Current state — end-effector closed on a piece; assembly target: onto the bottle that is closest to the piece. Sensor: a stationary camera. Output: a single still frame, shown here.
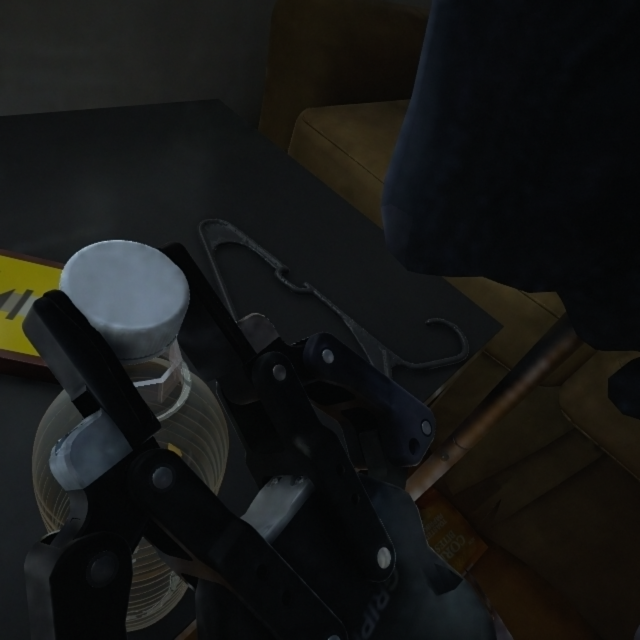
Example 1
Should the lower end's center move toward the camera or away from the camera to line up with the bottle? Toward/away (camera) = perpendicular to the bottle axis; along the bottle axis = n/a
toward

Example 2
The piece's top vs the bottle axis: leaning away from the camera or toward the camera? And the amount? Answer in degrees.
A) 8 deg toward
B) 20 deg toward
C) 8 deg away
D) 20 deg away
A

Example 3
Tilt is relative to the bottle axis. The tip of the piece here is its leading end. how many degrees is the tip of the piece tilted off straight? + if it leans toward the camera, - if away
-8°

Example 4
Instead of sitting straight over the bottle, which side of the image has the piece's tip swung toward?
Left
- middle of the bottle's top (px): (139, 352)
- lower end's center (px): (122, 316)
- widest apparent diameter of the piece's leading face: 122 px
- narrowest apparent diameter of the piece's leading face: 93 px
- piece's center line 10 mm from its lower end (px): (127, 293)
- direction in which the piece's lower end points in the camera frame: [-0.43, 0.55, 0.72]
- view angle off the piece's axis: 35 deg
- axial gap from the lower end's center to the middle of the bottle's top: 12.1 mm
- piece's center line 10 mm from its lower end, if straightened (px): (122, 288)
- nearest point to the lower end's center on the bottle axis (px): (139, 323)
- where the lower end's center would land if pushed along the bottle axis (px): (123, 346)
